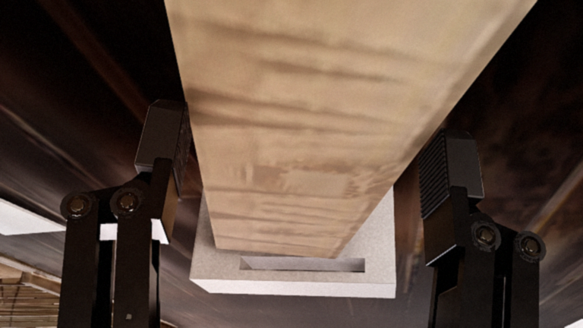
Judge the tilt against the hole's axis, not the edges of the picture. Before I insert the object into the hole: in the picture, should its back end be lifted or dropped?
Lifted

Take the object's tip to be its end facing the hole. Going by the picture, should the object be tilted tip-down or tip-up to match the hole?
tip-down

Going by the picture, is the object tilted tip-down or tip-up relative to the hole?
tip-up

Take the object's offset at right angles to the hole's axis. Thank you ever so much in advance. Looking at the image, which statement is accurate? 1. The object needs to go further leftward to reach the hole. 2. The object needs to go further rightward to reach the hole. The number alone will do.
2

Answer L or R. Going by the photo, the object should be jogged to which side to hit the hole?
R

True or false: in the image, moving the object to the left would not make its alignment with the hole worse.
False

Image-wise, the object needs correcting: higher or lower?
Lower

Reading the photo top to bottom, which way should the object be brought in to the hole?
Toward the bottom

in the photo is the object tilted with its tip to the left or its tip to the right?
left
